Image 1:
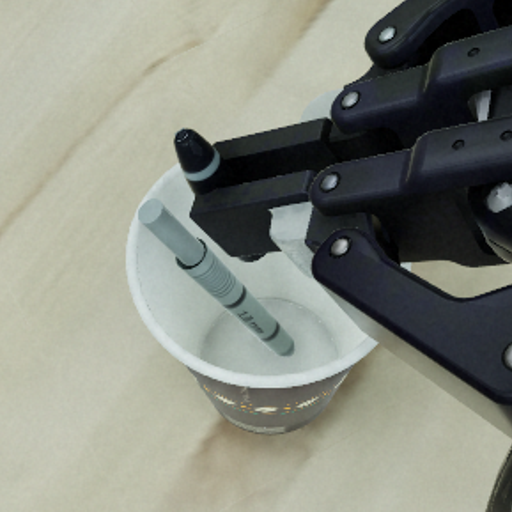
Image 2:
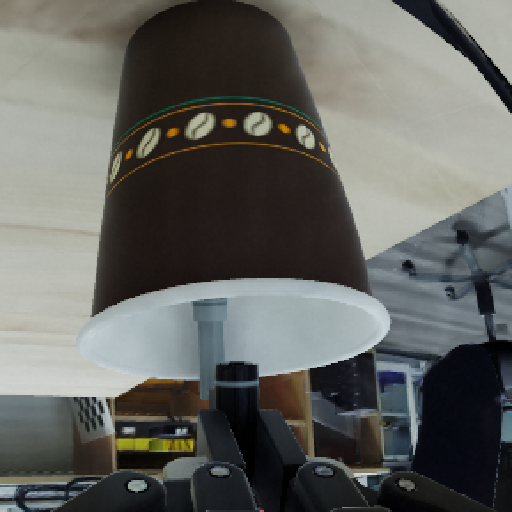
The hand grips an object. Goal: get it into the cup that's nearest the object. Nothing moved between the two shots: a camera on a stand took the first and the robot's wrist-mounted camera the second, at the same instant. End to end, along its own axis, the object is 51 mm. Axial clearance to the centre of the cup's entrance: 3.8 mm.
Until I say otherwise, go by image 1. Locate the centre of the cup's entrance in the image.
(266, 250)

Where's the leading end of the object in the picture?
(252, 244)

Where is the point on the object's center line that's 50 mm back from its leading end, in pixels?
(185, 138)

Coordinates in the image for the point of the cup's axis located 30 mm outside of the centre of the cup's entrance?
(265, 197)

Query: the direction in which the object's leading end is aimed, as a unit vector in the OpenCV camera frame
[0.34, 0.38, 0.86]

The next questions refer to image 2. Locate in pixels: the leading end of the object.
(236, 363)

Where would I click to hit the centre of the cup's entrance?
(234, 346)

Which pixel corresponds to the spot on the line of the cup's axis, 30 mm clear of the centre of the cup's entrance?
(241, 452)

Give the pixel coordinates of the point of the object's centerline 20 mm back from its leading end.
(236, 431)

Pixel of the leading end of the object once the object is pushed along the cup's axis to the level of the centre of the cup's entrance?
(235, 350)

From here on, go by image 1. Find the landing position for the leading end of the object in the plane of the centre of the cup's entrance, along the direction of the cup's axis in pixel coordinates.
(252, 250)

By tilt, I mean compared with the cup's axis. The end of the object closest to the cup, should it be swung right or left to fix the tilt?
It should be swung left.

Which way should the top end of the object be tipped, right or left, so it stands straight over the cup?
It should be tipped right.

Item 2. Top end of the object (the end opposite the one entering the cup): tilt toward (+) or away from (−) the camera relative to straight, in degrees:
-5°

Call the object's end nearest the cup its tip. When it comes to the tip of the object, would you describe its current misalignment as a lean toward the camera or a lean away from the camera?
Toward
